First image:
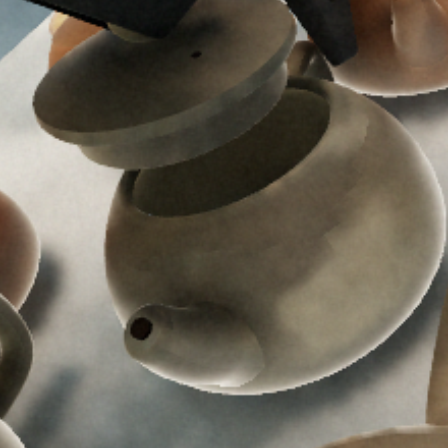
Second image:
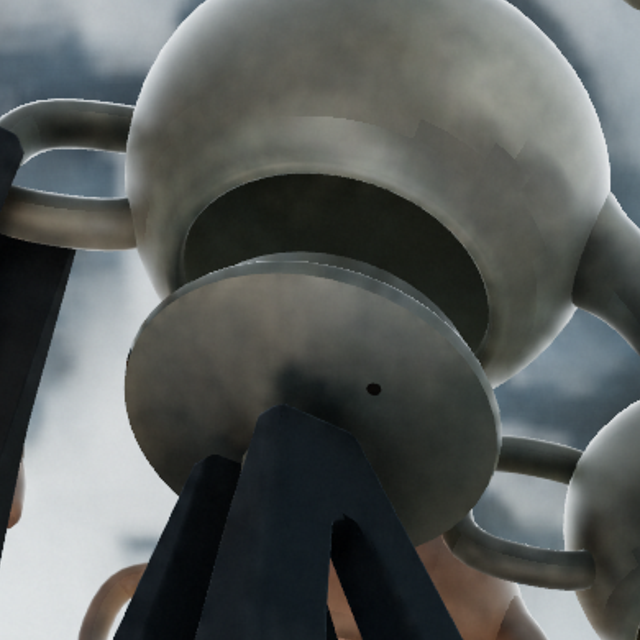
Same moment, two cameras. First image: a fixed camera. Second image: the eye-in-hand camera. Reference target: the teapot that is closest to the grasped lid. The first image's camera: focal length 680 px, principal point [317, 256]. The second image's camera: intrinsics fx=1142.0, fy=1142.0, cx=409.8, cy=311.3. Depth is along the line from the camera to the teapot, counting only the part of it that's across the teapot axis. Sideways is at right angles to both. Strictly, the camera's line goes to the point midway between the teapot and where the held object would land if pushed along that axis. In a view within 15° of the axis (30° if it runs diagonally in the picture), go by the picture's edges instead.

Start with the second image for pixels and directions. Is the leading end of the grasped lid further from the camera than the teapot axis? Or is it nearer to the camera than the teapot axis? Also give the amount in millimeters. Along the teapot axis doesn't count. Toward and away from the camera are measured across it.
3.7 mm further
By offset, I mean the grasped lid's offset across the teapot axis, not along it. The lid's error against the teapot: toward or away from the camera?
Away
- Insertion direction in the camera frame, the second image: [0.16, -0.67, 0.72]
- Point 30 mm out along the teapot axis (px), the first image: [156, 6]
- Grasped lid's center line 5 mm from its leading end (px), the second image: [317, 401]
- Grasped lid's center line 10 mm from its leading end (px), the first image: [163, 57]
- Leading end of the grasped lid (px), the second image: [324, 378]
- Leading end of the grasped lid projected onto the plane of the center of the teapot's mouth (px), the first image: [208, 149]
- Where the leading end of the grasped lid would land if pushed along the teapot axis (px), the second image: [341, 323]
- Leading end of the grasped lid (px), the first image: [183, 103]
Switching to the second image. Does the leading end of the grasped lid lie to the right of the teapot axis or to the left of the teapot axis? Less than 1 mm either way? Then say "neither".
Right
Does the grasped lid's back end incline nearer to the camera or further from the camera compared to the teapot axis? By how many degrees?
6 deg nearer
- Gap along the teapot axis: 11.4 mm
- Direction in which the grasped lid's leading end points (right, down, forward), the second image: [0.15, -0.59, 0.79]
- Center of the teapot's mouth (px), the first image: [227, 142]
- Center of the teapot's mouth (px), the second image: [332, 301]
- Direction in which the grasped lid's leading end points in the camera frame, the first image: [0.24, 0.71, 0.66]
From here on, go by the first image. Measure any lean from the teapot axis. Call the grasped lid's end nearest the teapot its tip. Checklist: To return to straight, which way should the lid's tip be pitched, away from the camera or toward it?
The tip should be pitched 4° toward the camera.
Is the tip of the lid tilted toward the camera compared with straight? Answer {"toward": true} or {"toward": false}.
{"toward": false}
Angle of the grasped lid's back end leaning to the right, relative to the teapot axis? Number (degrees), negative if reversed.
5
